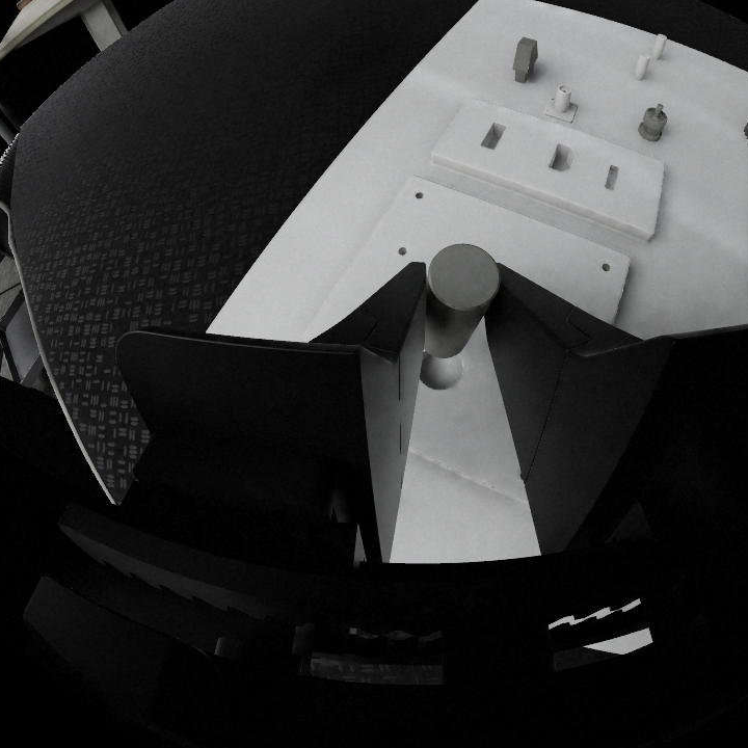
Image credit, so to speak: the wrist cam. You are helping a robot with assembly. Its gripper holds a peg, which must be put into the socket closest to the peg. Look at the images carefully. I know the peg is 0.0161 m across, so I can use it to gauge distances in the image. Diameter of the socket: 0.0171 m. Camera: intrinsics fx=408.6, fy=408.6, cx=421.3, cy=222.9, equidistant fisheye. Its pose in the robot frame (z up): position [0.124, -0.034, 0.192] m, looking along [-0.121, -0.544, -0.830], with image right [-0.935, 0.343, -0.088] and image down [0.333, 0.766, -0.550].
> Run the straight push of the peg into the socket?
No. Swing the peg's upper end 8° left and 3° up in the image, pivoting on its lower end. Move the peg 2.1 mm left and 6.0 mm down in the image. Then guide it straight in.
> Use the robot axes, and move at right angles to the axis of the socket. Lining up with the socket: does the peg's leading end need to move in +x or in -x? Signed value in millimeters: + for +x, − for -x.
4.0
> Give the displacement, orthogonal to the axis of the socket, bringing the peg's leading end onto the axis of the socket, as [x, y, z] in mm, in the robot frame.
[4.0, 4.9, 0.0]
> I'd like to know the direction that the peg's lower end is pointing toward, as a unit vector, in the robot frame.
[0.11, -0.09, -0.99]
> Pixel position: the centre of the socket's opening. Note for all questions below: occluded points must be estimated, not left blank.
(440,367)
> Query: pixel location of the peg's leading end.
(443,335)
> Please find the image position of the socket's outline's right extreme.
(463,366)
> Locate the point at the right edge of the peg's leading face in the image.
(467,334)
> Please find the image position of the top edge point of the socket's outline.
(439,345)
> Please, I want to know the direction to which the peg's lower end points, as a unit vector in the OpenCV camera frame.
[-0.05, 0.51, 0.86]
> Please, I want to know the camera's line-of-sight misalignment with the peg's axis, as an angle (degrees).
16
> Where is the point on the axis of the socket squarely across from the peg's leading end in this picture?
(437,352)
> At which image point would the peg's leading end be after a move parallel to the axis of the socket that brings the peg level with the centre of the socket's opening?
(445,351)
